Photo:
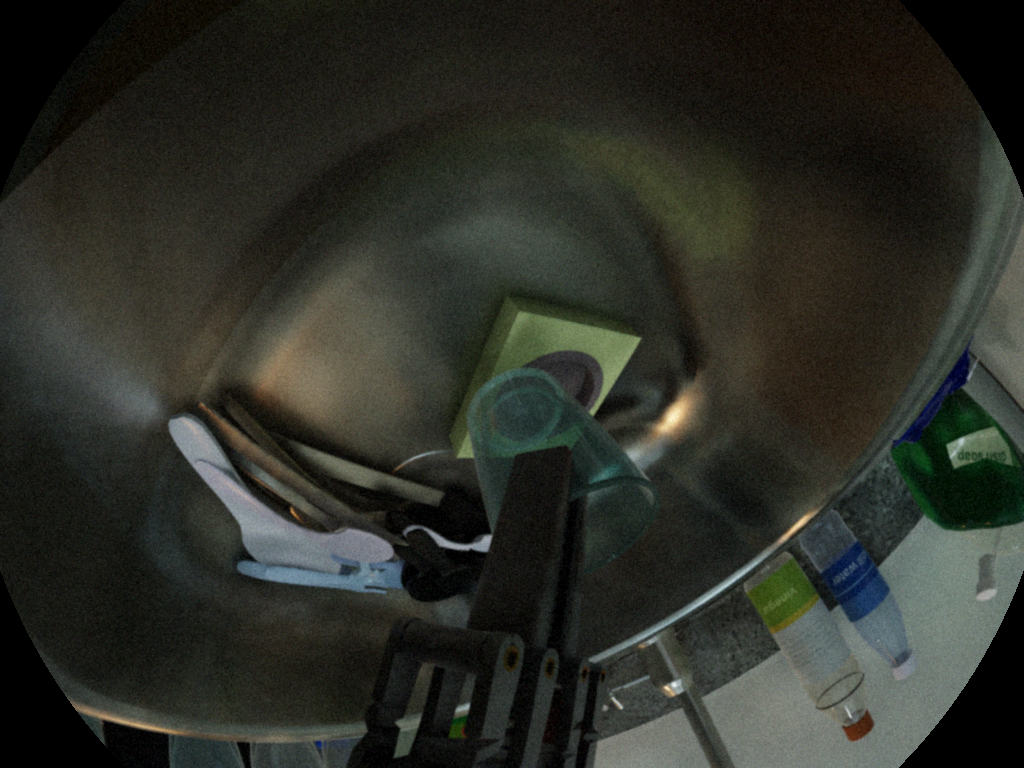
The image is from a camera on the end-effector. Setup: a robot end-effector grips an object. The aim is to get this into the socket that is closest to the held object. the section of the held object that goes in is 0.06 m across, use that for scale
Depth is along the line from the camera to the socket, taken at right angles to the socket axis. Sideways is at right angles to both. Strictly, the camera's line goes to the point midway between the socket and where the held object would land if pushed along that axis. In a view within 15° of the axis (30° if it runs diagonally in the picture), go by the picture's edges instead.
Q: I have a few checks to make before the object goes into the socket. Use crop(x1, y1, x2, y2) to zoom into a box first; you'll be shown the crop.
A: crop(360, 310, 640, 590)
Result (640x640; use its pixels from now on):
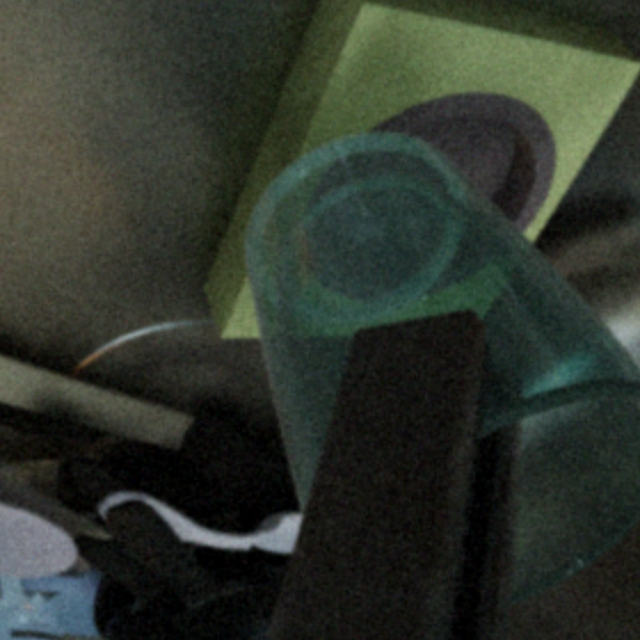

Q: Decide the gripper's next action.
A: Tilt the object's tail end 8° away from the viewer, pivoting on its leading end. Move the object 20 mm to the right and 15 mm away from the viewer. Then guide it straight in.

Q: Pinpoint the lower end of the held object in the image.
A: [356, 228]

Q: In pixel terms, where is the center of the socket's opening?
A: [434, 207]

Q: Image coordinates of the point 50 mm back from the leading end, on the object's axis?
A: [430, 369]

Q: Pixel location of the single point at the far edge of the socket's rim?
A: [464, 266]

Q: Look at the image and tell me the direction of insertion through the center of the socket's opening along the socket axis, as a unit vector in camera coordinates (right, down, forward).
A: [-0.34, -0.63, 0.70]

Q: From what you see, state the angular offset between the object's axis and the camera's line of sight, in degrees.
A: 42°

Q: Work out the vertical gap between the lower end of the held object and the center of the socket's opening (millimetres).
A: 6 mm

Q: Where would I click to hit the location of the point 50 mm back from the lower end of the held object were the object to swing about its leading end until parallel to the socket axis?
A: [437, 385]

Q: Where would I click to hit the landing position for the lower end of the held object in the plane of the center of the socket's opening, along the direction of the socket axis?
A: [348, 212]
